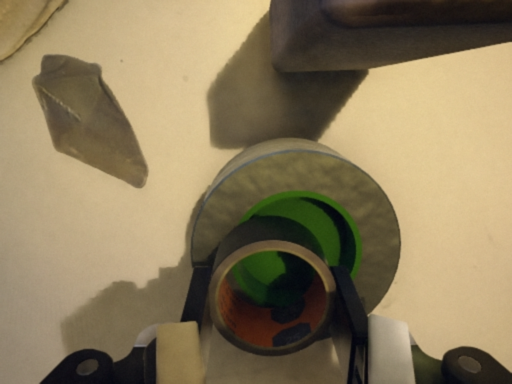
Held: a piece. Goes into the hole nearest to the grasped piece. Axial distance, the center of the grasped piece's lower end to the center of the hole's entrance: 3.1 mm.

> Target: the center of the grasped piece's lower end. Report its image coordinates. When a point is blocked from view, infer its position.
[270, 267]
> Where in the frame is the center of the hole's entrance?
[296, 254]
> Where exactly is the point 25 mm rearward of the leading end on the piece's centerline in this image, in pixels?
[272, 300]
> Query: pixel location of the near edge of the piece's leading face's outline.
[259, 216]
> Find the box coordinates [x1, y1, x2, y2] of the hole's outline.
[236, 196, 355, 307]
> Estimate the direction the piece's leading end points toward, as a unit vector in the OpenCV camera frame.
[0.00, -0.26, 0.96]
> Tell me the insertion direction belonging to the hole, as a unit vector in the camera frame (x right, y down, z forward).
[-0.01, -0.26, 0.96]
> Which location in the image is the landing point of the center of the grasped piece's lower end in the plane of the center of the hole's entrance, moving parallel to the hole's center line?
[269, 264]
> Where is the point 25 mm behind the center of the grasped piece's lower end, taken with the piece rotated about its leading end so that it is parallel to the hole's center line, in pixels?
[273, 300]
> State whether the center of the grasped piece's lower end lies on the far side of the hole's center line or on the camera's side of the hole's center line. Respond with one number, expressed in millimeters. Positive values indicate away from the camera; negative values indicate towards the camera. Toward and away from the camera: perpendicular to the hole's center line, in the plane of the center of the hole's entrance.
2.2
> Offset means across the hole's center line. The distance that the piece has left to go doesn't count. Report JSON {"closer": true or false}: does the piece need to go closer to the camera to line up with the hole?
{"closer": true}
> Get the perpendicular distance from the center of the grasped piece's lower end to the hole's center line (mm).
11.8 mm
